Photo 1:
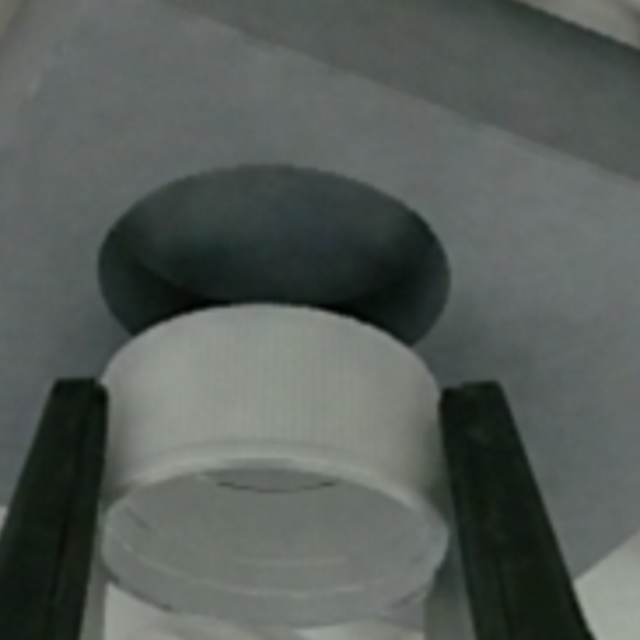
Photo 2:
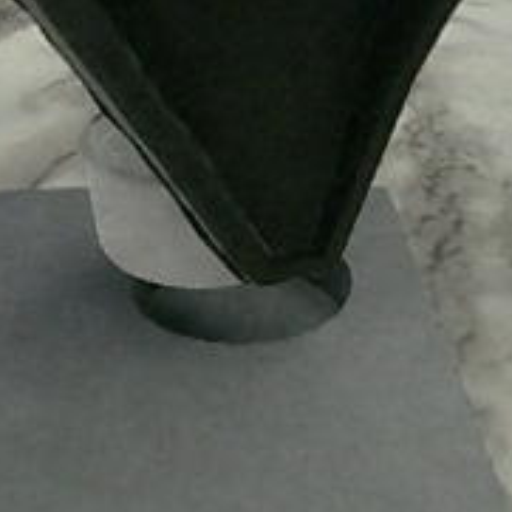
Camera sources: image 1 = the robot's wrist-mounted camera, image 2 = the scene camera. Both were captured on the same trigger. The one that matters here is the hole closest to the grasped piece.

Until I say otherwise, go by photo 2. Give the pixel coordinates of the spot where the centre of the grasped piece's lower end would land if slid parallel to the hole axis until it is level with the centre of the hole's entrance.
[212, 281]
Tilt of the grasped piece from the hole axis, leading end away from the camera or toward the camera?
Away
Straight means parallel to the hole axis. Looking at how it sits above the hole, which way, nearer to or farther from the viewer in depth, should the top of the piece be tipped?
Away from the viewer
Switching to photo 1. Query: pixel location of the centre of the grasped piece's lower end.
[269, 392]
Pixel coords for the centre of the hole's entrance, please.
[272, 281]
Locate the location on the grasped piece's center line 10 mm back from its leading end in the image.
[267, 496]
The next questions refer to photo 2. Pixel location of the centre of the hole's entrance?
[239, 273]
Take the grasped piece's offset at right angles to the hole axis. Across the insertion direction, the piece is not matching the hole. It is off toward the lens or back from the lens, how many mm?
Toward the lens, 1.9 mm.
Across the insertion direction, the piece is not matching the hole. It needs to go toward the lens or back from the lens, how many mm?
Back from the lens, 1.9 mm.
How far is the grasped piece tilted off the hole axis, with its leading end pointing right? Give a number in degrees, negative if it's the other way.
3
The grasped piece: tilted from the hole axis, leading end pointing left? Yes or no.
No
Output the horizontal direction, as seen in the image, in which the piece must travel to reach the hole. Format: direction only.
right
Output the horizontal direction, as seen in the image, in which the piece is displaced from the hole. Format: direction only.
left
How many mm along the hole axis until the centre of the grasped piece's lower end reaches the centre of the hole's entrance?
8.9 mm
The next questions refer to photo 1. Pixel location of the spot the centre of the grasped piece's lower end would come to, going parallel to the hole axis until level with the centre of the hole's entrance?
[271, 310]
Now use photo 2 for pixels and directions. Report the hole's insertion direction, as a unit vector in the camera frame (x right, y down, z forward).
[-0.08, 0.77, 0.63]
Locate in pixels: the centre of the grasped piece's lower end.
[211, 225]
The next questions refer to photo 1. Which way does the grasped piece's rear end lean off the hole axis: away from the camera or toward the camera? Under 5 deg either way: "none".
none
